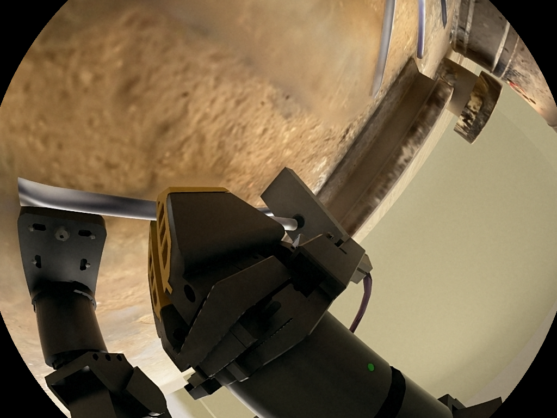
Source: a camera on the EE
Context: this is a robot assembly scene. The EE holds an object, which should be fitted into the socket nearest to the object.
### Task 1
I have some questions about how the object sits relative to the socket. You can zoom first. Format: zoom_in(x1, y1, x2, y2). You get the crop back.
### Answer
zoom_in(240, 180, 340, 280)
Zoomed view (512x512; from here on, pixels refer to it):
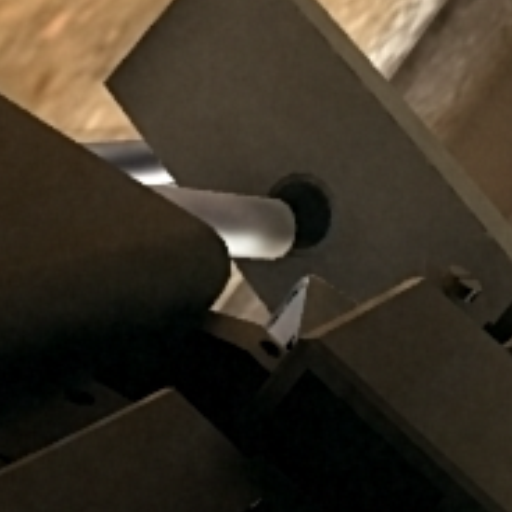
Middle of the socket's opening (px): (300, 214)
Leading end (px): (272, 228)
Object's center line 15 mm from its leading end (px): (219, 224)
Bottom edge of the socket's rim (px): (302, 249)
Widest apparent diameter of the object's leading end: 60 px
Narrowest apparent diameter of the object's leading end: 46 px
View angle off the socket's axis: 28°
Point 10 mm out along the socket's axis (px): (275, 216)
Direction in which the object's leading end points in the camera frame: [0.68, 0.11, 0.72]
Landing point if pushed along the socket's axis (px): (298, 227)
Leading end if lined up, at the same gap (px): (274, 216)
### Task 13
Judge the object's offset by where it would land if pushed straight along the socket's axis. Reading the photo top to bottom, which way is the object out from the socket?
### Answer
Toward the bottom
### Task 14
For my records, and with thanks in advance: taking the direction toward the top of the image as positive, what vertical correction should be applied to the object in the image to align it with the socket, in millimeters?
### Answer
+2.4 mm
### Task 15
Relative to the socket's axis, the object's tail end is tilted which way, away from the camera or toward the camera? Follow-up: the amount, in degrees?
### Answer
Away, 9°
